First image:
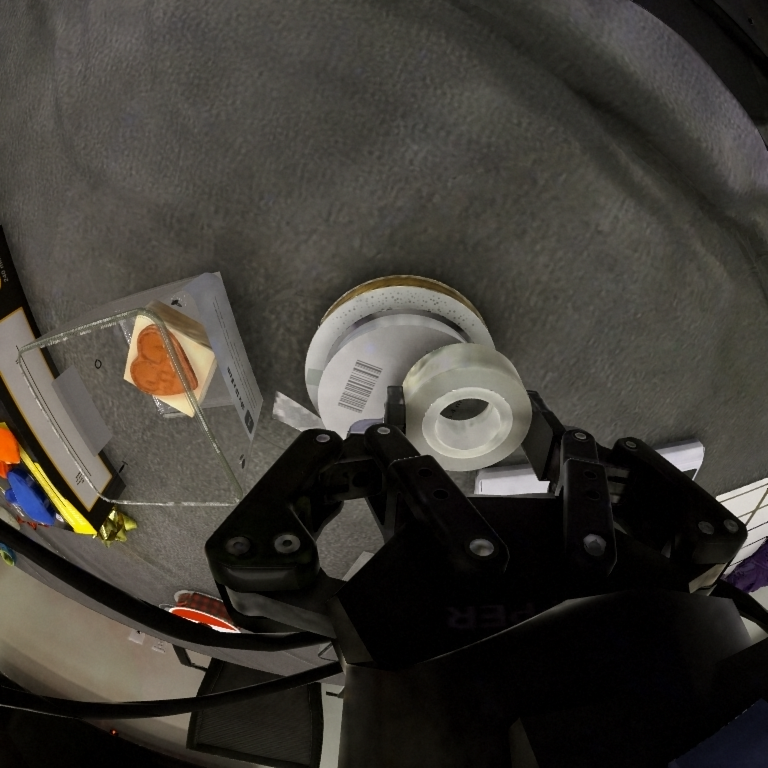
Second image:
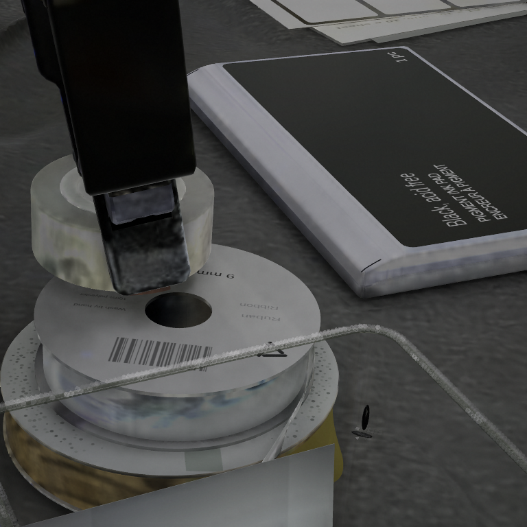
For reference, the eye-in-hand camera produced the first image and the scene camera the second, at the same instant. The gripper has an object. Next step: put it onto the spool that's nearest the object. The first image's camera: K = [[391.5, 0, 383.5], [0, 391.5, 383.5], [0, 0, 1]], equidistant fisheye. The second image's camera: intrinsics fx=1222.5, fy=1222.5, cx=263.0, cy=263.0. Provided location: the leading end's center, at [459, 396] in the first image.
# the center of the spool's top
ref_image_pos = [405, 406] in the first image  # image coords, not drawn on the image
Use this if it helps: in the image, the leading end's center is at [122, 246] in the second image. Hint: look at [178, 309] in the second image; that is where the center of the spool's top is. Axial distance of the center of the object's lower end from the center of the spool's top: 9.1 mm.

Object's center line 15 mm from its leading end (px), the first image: [463, 418]
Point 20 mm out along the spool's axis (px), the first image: [405, 433]
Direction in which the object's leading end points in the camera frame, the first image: [0.03, -0.55, 0.84]
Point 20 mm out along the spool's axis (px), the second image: [180, 249]
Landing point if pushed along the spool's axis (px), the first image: [456, 385]

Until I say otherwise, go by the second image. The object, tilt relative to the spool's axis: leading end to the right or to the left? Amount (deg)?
Left, 1°

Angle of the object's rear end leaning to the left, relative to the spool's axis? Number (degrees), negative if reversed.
-1

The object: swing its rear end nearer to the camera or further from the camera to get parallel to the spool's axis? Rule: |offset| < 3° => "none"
none

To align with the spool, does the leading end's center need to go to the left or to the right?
Right

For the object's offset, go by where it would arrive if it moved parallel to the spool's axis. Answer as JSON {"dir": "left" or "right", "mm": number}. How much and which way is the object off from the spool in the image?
{"dir": "left", "mm": 16.6}
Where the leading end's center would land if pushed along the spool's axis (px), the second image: [122, 272]
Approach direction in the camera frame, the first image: [0.02, -0.54, 0.84]

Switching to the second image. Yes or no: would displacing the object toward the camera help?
Yes

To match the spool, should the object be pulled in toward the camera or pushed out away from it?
Pulled in

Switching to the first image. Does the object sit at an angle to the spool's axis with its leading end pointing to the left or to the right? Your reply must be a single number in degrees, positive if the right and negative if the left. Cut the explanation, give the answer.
+1
